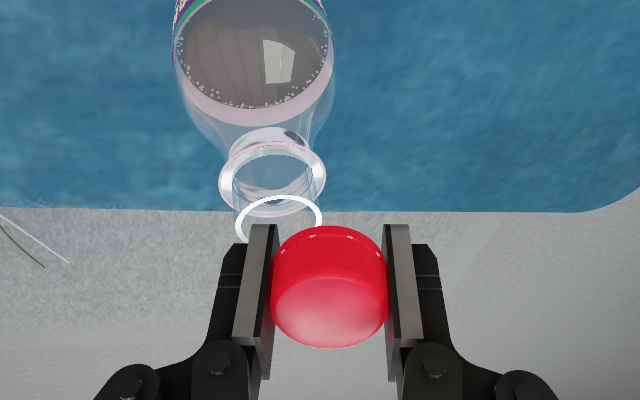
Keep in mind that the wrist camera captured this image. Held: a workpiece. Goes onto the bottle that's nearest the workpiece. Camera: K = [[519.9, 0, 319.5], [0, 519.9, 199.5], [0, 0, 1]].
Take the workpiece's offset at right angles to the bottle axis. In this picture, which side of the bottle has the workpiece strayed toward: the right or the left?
It has strayed toward the right.
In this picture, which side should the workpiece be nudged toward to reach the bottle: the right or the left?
It should be nudged toward the left.
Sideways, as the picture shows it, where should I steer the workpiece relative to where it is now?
Further left
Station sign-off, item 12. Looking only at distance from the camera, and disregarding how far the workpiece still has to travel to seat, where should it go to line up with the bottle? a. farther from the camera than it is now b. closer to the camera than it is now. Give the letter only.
b
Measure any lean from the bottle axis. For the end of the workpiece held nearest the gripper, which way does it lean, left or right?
left
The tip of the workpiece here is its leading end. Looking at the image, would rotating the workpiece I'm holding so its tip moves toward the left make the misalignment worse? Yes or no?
No
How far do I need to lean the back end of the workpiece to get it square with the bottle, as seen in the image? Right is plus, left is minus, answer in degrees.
9°
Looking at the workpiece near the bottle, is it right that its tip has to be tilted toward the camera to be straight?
Yes
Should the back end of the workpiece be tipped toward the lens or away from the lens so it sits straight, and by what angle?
Away from the lens, 13°
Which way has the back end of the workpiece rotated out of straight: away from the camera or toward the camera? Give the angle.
Toward the camera, 13°
